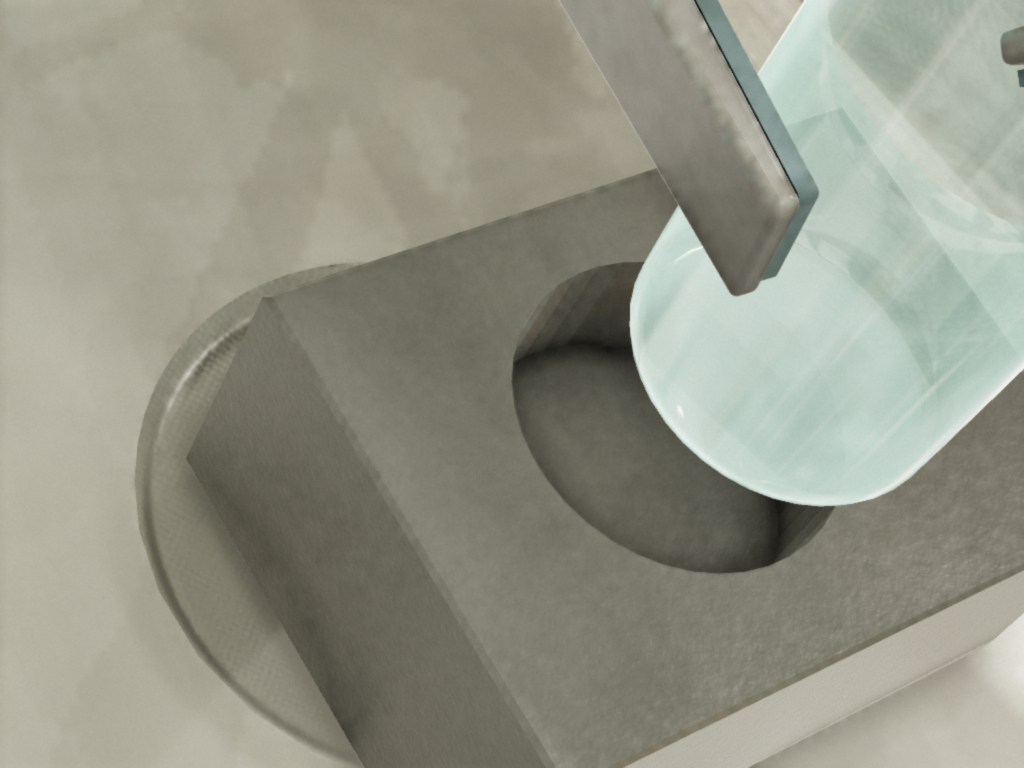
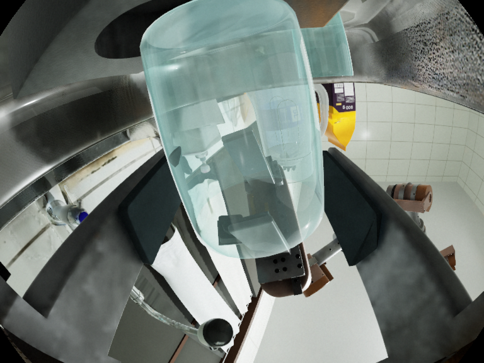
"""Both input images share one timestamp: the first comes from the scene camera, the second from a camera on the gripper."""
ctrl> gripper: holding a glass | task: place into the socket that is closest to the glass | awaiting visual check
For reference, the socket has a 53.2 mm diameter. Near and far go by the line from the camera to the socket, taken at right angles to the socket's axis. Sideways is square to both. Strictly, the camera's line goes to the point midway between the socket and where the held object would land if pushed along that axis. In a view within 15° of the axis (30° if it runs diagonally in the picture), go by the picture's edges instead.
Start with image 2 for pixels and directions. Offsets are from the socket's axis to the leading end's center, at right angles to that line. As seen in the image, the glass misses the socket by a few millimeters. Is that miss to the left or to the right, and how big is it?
To the right, 16 mm
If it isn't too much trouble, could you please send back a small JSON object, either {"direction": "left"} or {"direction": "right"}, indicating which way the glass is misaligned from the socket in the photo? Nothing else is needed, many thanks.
{"direction": "right"}
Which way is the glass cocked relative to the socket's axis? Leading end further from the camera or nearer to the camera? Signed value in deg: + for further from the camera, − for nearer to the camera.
1
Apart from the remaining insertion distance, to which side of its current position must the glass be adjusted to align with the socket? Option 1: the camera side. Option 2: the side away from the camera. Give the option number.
2
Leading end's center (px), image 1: (779, 366)
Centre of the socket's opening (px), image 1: (681, 412)
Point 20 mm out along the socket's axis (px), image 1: (737, 340)
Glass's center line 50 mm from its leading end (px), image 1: (938, 166)
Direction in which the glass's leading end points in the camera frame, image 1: [-0.34, 0.53, 0.78]
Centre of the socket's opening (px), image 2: (169, 31)
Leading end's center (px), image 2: (216, 25)
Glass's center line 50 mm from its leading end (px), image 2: (247, 161)
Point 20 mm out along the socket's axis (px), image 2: (180, 80)
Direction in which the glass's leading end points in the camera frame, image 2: [-0.21, -0.87, -0.45]
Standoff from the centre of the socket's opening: 4 mm
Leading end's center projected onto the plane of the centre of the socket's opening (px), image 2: (213, 15)
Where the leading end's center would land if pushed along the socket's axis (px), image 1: (767, 381)
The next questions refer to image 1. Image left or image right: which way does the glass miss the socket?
Image right
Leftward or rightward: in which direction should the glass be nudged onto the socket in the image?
Leftward
